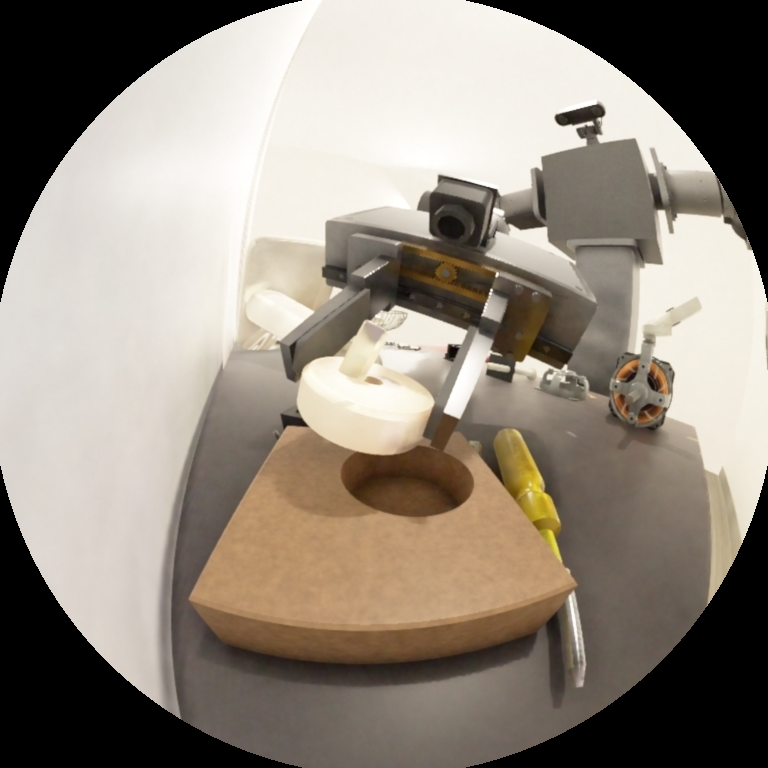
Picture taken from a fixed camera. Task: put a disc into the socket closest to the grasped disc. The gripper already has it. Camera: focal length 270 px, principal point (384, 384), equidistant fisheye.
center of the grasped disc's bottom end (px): (361, 416)
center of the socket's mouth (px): (408, 472)
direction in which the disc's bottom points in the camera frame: [-0.29, 0.90, 0.32]
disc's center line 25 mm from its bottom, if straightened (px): (365, 335)
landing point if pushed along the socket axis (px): (359, 461)
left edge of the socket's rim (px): (341, 467)
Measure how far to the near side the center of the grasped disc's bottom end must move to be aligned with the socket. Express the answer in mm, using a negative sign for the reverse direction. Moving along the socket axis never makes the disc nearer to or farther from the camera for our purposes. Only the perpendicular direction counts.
+5
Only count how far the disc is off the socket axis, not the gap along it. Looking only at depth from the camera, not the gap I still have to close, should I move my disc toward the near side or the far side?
Toward the near side.
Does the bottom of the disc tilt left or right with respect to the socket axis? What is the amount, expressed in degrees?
left, 13°
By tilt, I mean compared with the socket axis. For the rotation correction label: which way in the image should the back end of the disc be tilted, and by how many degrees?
Left, 13°
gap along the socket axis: 16 mm
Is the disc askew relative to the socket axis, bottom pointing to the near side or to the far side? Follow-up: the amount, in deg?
far side, 5°
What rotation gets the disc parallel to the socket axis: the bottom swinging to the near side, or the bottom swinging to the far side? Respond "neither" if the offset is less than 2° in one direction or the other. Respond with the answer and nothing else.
near side
